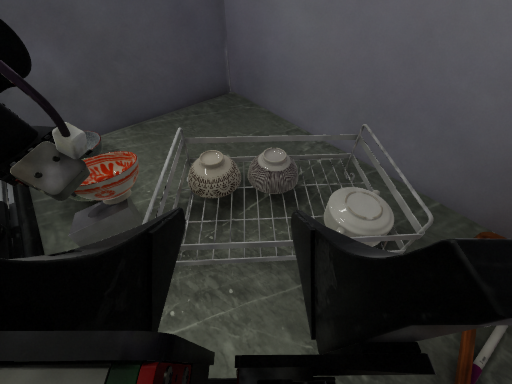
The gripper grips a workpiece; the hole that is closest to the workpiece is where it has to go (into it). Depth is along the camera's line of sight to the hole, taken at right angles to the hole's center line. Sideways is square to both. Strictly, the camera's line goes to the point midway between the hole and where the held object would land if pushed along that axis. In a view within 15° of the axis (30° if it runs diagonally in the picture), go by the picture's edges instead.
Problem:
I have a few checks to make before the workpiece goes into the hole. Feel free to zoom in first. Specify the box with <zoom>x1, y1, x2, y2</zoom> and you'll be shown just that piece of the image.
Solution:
<zoom>40, 150, 160, 270</zoom>
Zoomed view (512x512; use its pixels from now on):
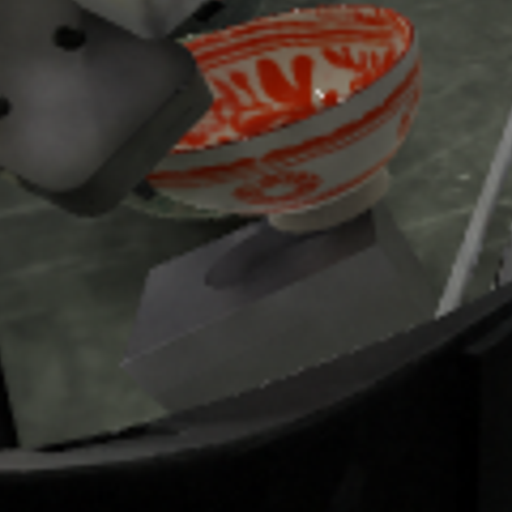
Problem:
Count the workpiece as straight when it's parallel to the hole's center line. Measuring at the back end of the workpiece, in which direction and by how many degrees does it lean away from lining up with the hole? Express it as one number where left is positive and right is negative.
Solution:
-4°
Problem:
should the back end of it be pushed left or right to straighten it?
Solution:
left
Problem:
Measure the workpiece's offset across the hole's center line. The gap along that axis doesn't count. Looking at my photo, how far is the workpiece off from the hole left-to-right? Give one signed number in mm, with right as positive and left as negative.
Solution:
+28.1 mm
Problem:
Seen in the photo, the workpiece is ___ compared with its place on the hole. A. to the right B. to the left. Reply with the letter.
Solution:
A
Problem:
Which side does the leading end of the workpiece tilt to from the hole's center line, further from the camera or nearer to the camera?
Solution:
further
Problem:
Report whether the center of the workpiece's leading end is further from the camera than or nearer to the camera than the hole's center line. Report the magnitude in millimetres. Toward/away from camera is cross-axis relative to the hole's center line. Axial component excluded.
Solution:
Unclear from this view: somewhere between 5.0 mm nearer and 17.0 mm further. I'd look again from closer, or from another side.
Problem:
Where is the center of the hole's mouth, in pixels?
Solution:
(273, 247)
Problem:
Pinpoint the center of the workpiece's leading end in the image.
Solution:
(332, 198)
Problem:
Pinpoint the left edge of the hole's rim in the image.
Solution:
(204, 283)
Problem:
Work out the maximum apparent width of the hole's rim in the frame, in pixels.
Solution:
150 px
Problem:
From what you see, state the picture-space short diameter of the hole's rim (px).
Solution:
44 px
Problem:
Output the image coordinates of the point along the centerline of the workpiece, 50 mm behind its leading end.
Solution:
(275, 100)
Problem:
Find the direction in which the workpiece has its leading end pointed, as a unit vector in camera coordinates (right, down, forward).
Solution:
[0.08, 0.80, 0.59]
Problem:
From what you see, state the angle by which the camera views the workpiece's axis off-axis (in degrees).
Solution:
62°
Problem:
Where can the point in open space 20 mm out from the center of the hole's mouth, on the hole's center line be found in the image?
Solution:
(244, 208)
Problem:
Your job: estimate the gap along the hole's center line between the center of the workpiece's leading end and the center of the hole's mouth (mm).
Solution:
6.8 mm
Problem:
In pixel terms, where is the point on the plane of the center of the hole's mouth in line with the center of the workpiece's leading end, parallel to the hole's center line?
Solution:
(341, 211)
